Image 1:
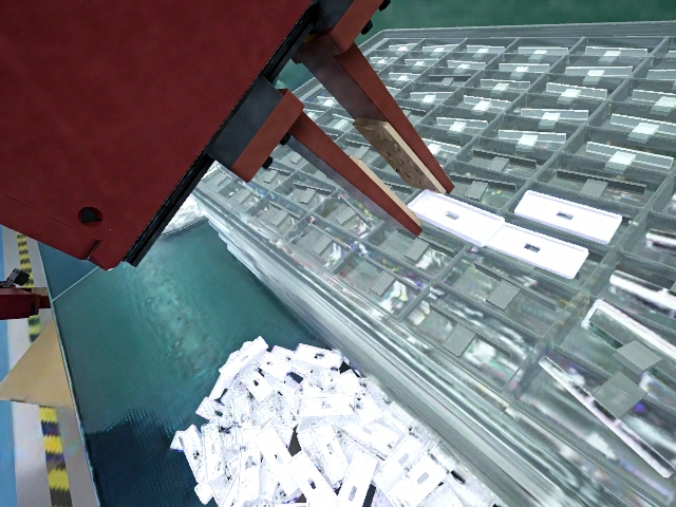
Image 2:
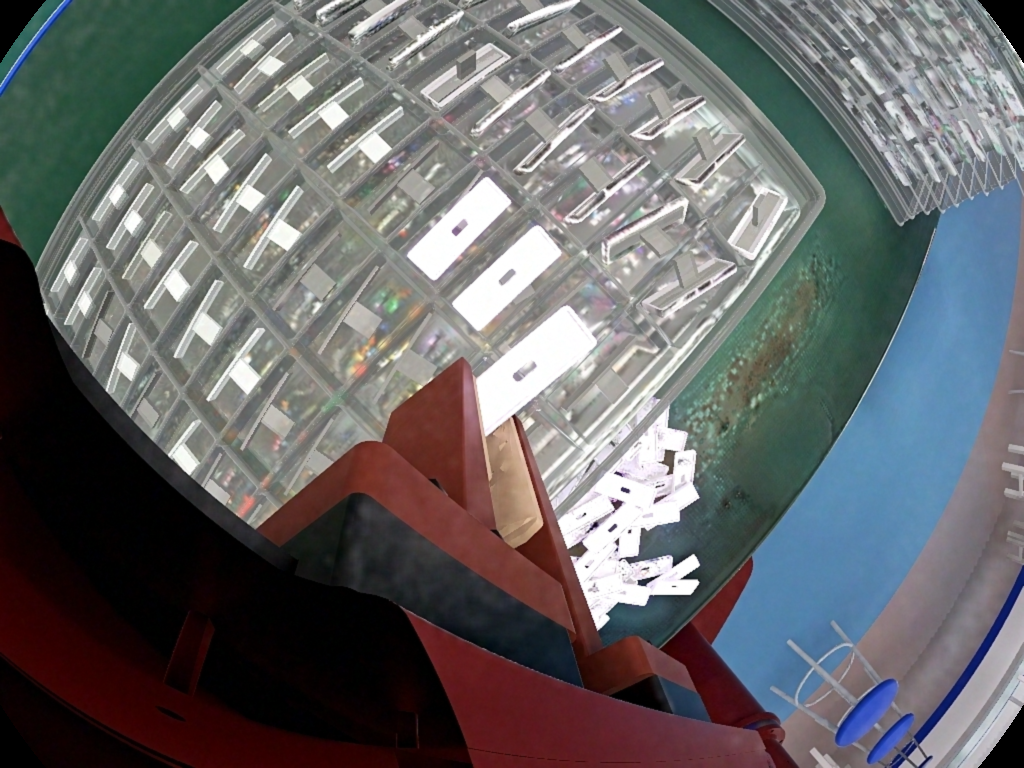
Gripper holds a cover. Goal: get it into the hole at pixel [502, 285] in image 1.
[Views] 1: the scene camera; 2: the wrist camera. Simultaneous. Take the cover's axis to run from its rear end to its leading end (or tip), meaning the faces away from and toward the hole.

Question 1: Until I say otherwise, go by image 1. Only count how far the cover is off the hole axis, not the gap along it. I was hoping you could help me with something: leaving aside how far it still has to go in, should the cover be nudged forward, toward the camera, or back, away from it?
forward

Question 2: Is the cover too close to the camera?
No.

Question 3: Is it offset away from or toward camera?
Away

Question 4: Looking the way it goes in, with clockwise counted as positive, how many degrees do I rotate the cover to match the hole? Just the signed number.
-5.2

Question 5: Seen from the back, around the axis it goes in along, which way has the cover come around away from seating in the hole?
Clockwise

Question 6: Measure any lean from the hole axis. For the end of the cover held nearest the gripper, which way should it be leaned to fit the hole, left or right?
right

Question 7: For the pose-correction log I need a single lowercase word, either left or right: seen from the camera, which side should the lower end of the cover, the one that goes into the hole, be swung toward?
left

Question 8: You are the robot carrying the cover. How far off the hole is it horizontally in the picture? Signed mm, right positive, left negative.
-15.0 mm

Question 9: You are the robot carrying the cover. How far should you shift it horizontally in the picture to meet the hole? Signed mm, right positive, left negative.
+15.0 mm

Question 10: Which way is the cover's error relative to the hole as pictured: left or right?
Left
